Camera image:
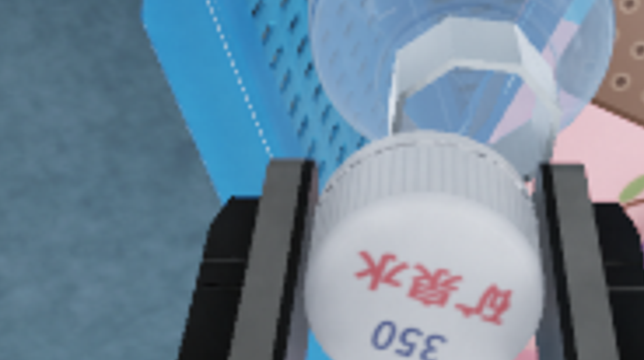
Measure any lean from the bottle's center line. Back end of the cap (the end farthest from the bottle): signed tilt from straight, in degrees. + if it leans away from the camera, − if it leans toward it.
-4°

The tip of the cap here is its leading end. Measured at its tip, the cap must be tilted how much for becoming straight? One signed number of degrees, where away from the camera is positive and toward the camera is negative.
-4°

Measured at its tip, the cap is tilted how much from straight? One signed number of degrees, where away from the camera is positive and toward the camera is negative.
+4°

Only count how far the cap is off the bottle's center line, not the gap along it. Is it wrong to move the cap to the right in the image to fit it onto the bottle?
No

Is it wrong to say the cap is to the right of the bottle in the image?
Yes

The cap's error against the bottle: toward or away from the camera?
Away

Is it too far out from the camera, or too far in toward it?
Too far out from the camera, 9.9 mm.
